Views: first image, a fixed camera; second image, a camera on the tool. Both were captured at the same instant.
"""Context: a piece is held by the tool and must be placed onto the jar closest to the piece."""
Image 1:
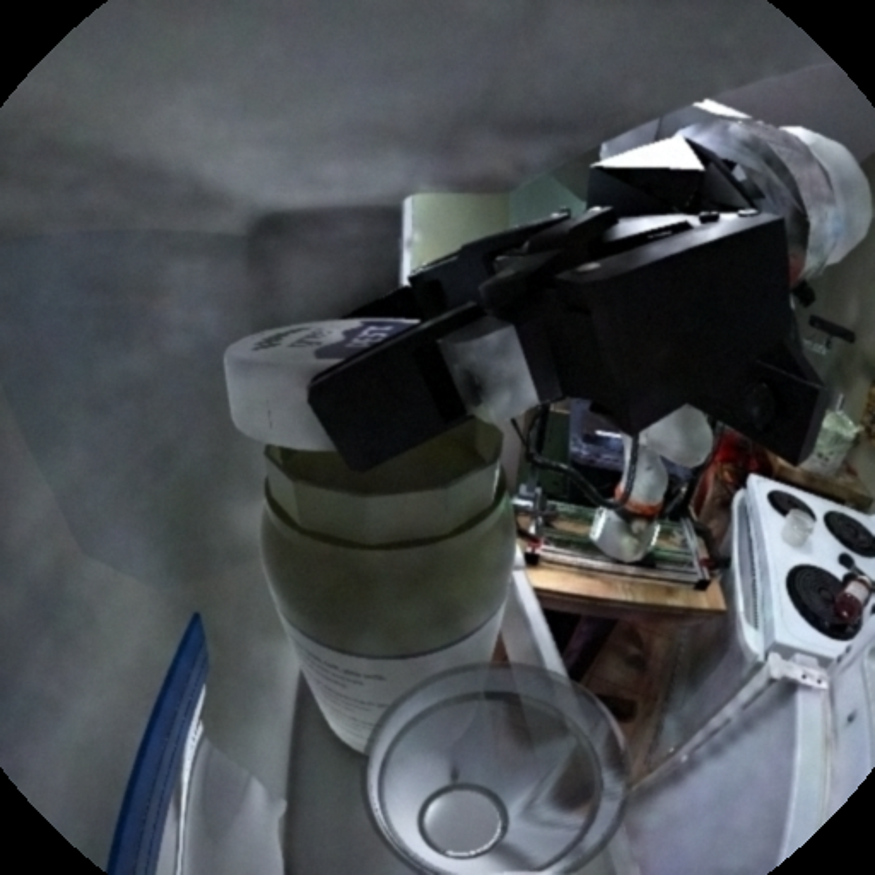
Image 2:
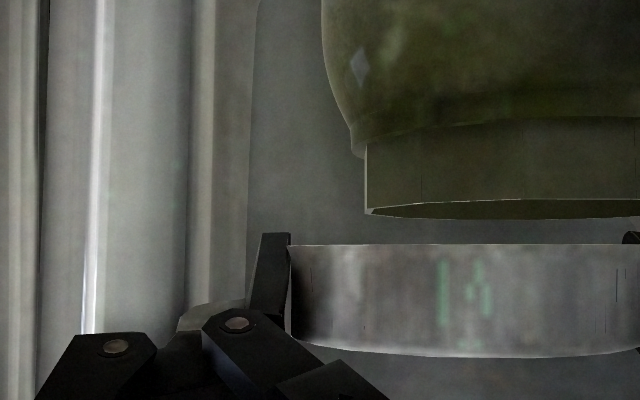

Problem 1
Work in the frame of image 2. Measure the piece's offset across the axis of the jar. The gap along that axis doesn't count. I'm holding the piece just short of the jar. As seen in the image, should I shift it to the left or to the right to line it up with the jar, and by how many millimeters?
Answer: To the right, 14.0 mm
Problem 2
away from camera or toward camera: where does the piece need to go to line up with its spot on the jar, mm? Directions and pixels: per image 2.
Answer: toward camera, 4.2 mm
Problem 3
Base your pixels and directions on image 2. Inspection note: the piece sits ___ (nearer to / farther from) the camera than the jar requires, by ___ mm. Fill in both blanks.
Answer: Farther from, 4.2 mm
